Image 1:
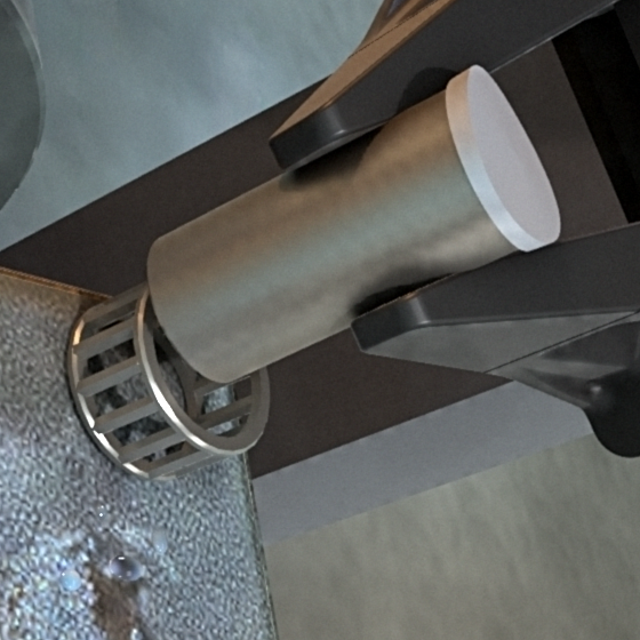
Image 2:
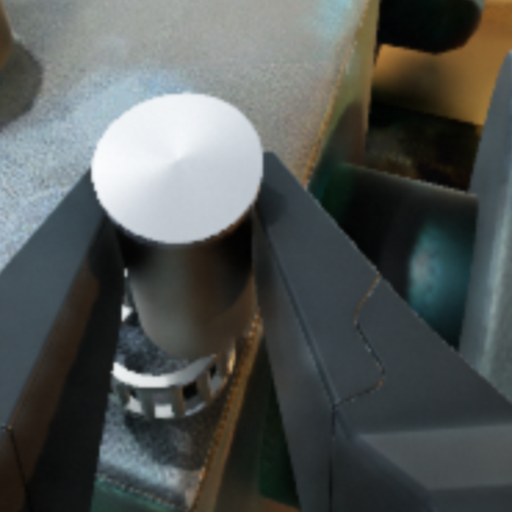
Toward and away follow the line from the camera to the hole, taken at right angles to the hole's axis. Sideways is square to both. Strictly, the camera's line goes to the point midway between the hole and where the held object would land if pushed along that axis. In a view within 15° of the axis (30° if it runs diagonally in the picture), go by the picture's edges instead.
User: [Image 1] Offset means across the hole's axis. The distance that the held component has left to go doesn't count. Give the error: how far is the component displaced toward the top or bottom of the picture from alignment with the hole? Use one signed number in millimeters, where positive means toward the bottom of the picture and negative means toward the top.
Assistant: -6.5 mm
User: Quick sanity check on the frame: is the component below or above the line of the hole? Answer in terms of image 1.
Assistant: Above
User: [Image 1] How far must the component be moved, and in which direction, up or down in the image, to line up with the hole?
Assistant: 6.5 mm down
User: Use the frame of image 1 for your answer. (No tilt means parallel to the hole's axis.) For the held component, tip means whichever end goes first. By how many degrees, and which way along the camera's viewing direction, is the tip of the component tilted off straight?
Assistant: 7° toward the camera
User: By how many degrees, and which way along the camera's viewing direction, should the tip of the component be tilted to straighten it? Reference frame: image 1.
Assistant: 7° away from the camera
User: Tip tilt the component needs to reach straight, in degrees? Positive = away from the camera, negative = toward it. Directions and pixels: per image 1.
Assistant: +7°
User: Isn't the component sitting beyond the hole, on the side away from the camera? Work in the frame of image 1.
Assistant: No
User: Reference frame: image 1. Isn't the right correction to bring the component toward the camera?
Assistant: No
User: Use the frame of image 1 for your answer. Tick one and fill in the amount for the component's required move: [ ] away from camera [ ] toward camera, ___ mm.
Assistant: Away from camera, 1.1 mm
